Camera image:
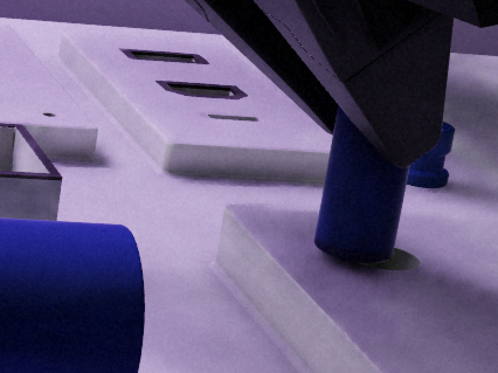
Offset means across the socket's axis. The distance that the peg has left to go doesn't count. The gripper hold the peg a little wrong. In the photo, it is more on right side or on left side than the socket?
Left side

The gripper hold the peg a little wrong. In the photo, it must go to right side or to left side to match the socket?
Right side

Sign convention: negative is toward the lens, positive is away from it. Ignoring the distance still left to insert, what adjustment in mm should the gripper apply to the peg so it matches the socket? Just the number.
4.5

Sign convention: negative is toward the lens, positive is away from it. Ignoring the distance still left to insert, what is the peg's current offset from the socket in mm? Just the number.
-4.5

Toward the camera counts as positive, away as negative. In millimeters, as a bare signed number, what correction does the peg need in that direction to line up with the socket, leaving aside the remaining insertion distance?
-4.5
